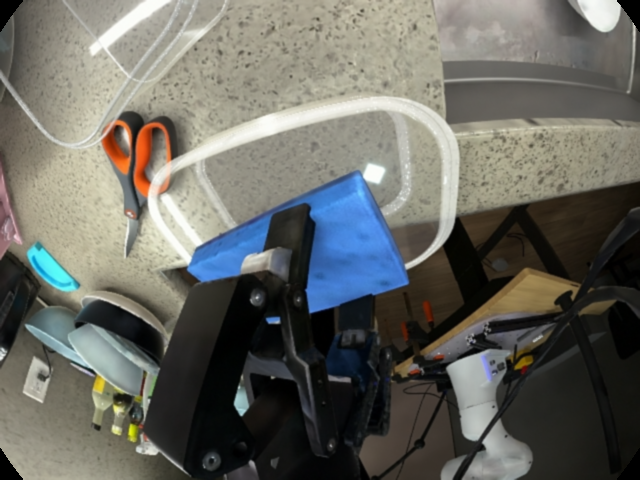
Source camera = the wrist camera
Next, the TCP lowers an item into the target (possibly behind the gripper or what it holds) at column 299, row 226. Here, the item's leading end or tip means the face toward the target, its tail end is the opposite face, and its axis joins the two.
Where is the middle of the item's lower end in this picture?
(298, 253)

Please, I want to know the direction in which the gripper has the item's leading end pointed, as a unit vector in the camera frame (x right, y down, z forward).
[0.00, -0.71, 0.70]

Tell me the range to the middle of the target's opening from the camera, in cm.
15.8 cm

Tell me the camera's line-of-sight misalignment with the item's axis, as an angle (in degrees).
48 degrees

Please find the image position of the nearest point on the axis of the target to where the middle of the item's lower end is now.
(298, 240)

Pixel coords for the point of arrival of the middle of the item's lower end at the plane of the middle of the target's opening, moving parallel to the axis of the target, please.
(299, 239)

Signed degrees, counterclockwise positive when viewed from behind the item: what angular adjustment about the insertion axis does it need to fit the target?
-14

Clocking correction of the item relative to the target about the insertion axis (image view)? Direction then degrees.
CW 14 deg

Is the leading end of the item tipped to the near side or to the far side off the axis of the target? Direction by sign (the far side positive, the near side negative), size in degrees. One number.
0

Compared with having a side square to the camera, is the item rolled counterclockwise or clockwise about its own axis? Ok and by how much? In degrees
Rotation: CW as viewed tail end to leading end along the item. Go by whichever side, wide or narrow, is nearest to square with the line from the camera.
counterclockwise, 35 degrees

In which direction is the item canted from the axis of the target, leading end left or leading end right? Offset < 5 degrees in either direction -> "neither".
neither

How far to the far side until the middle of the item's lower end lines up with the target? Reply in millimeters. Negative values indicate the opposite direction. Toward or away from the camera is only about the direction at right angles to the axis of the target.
-11
